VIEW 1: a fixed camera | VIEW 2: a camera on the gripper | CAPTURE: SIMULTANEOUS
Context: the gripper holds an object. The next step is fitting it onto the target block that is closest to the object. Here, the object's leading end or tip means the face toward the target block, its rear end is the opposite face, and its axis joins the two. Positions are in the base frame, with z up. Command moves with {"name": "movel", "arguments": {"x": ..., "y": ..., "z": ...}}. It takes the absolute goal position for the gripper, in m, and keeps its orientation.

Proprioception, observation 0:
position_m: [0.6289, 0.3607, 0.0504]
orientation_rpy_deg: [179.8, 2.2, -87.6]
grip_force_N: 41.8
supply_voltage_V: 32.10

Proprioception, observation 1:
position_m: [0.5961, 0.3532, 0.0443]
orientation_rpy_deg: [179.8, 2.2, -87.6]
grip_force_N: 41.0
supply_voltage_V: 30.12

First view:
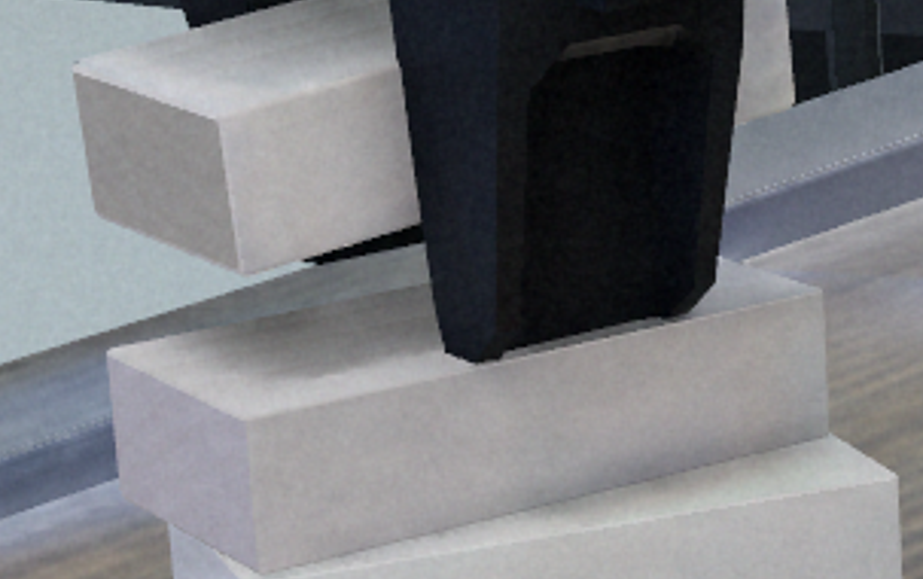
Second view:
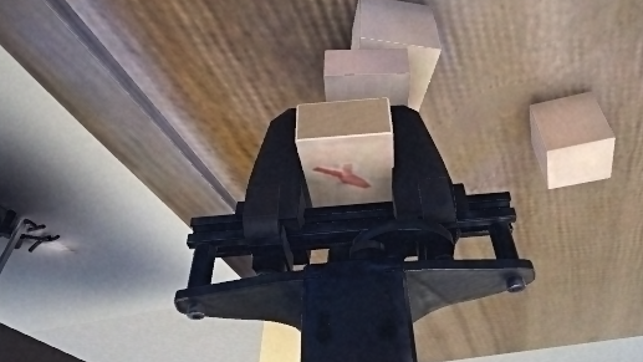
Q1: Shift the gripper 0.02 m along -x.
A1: {"name": "movel", "arguments": {"x": 0.5761, "y": 0.3532, "z": 0.0443}}

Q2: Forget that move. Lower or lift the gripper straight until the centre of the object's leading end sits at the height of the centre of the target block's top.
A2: {"name": "movel", "arguments": {"x": 0.5961, "y": 0.3532, "z": 0.0311}}

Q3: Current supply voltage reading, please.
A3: 30.12 V
